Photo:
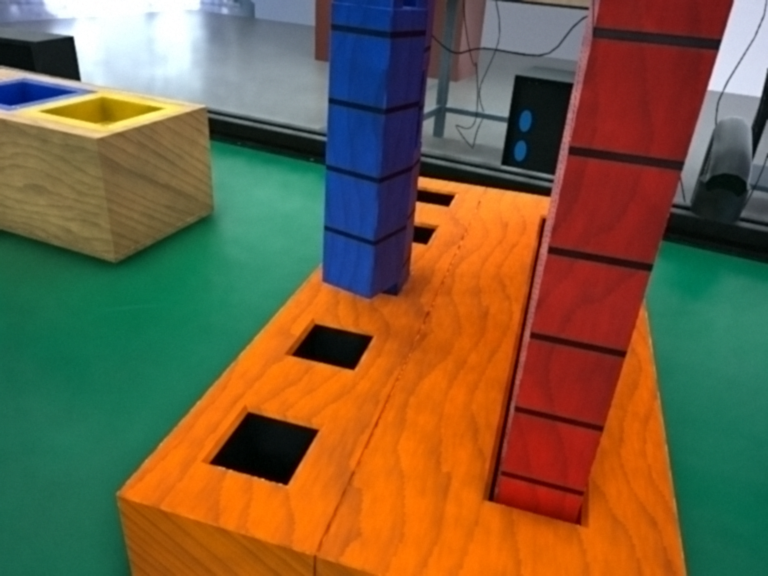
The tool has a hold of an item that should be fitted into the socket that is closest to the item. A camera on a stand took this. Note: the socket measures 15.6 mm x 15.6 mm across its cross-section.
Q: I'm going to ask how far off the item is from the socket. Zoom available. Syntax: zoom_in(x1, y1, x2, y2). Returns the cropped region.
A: zoom_in(220, 20, 570, 370)
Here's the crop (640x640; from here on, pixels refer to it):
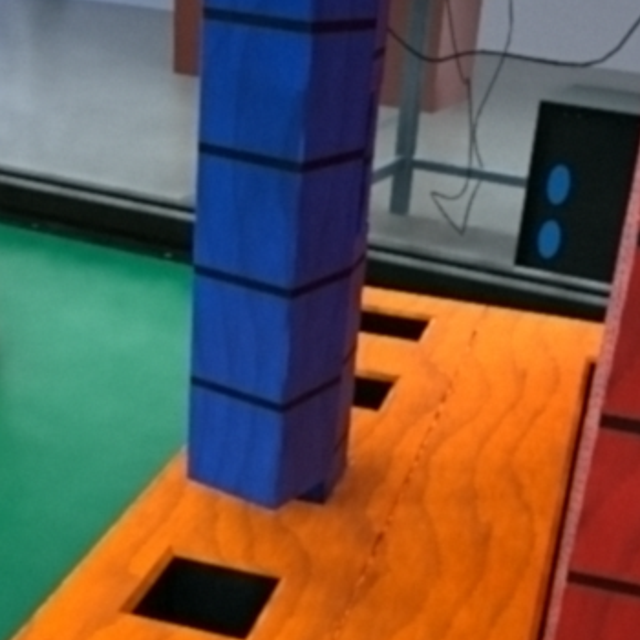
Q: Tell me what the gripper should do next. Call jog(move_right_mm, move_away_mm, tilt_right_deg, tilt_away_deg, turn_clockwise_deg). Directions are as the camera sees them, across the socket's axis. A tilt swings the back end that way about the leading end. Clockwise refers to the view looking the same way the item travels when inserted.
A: jog(-6.2, -8.2, -1, -2, -16)
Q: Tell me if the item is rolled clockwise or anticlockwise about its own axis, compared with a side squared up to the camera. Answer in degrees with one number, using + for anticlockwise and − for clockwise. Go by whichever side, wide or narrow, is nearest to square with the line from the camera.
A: -33
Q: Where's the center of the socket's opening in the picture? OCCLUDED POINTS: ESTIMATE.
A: (207, 590)
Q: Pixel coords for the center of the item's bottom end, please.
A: (260, 477)
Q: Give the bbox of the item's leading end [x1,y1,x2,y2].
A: [184, 445, 333, 513]
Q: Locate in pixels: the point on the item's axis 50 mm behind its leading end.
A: (287, 76)
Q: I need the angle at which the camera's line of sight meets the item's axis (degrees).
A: 64 deg
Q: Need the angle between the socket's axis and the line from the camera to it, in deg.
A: 56 deg
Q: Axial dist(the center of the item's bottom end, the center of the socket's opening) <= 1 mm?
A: no
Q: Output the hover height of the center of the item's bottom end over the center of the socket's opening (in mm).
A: 12.5 mm
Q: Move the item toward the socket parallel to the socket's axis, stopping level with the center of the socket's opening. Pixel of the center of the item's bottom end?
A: (255, 558)
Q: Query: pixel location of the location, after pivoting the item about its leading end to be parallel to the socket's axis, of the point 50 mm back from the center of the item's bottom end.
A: (281, 77)
